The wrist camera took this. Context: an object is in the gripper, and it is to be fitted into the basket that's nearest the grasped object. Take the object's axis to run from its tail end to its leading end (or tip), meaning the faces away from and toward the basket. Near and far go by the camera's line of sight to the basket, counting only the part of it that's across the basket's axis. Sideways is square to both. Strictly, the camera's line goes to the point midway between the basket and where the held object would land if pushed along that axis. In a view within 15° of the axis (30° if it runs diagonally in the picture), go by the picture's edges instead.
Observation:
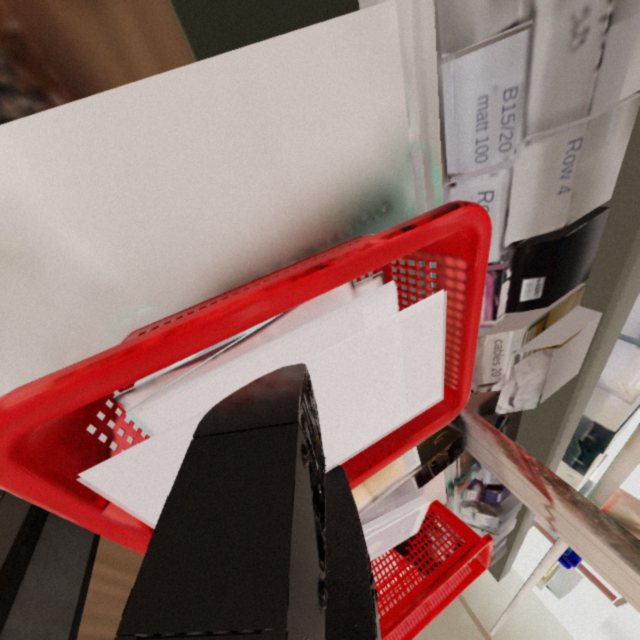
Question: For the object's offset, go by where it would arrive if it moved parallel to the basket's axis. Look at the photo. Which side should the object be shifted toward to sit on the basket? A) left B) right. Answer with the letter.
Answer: B
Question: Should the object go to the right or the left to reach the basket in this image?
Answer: The right
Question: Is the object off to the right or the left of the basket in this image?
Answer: The left
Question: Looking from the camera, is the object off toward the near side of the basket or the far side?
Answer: Near side
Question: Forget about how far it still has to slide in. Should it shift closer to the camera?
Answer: No
